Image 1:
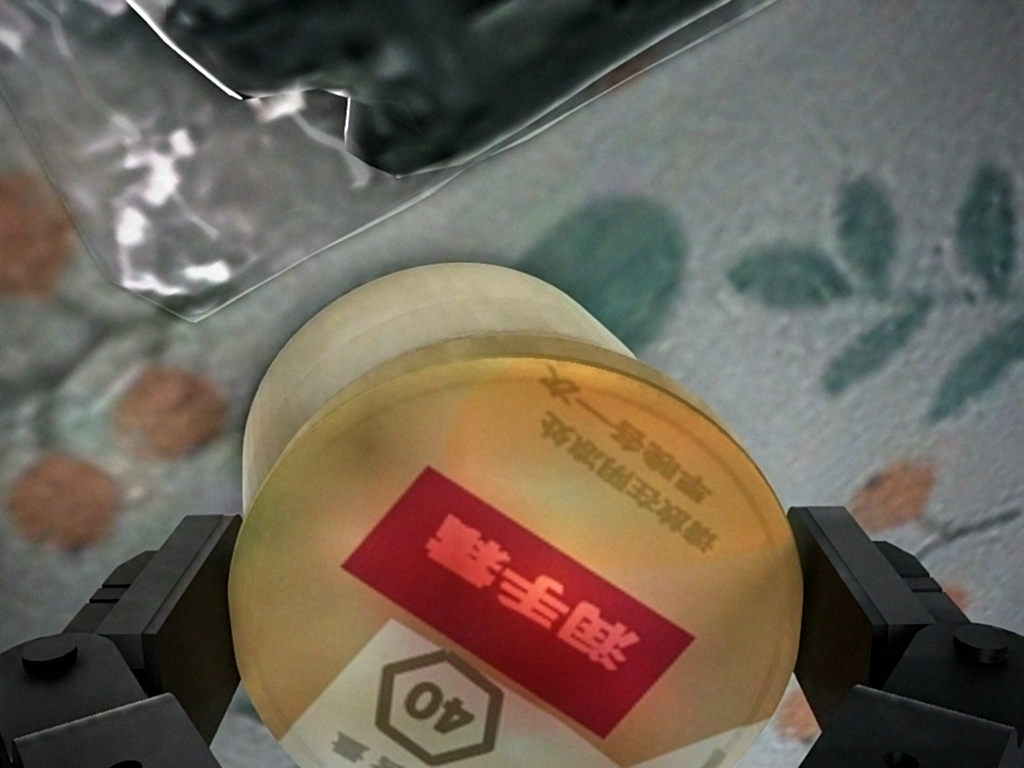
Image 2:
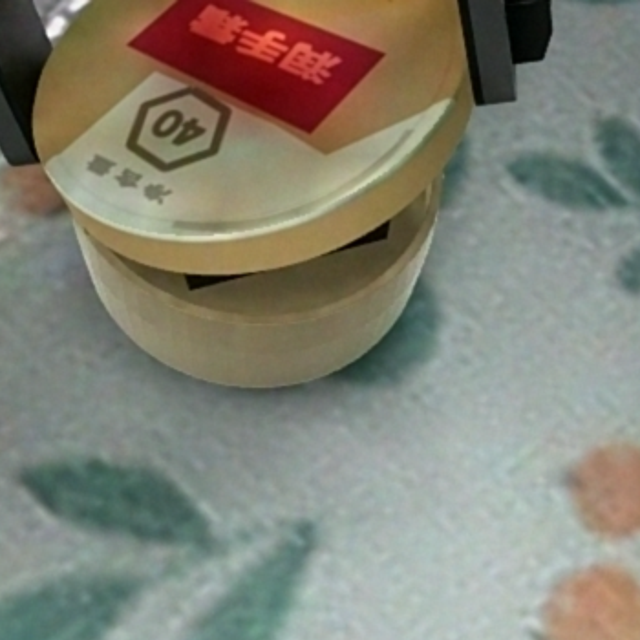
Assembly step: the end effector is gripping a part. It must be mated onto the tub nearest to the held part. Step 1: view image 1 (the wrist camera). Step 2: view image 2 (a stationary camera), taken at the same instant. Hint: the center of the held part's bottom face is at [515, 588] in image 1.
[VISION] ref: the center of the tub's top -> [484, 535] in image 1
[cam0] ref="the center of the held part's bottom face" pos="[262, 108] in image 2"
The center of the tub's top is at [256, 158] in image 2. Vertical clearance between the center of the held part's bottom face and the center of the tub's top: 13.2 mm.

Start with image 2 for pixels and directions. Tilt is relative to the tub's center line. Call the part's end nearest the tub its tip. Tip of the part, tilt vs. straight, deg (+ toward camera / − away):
10°
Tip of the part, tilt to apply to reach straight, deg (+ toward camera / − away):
-10°
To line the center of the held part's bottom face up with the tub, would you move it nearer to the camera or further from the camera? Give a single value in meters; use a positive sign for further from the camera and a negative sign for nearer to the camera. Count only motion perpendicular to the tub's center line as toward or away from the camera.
-0.0006
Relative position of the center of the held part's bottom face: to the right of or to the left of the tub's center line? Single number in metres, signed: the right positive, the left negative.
0.0008
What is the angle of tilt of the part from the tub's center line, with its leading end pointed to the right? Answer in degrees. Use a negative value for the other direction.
17
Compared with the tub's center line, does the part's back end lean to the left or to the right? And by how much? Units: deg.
Left, 17°
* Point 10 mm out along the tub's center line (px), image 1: [503, 578]
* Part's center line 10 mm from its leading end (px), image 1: [515, 629]
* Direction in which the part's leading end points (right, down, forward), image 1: [0.00, -0.36, 0.93]
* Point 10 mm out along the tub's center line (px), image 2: [257, 123]
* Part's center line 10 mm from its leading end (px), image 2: [246, 62]
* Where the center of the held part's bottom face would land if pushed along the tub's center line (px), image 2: [261, 155]
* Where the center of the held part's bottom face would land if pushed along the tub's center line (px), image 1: [489, 531]
